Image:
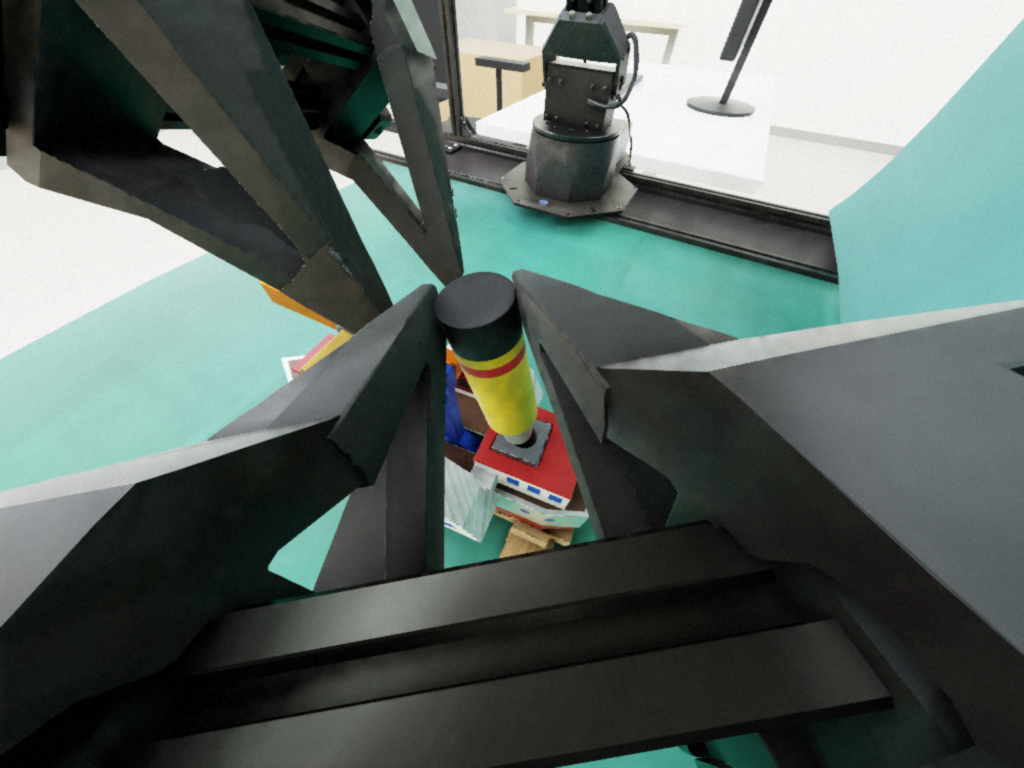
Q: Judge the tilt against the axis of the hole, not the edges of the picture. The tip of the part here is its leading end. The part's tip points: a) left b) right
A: b
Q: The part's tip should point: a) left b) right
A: a
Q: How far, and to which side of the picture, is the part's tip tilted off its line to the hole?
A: 10° to the right
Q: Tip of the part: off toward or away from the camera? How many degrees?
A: Away, 3°
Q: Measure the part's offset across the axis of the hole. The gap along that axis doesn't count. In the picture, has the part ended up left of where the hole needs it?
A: Yes
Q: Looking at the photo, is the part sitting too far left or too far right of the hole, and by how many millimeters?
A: Too far left, 2.9 mm
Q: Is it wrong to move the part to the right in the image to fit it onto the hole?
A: No
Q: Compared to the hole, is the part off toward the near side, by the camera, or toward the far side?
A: Toward the near side, 8.9 mm.
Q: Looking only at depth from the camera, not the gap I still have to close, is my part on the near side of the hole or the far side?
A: It's on the near side.
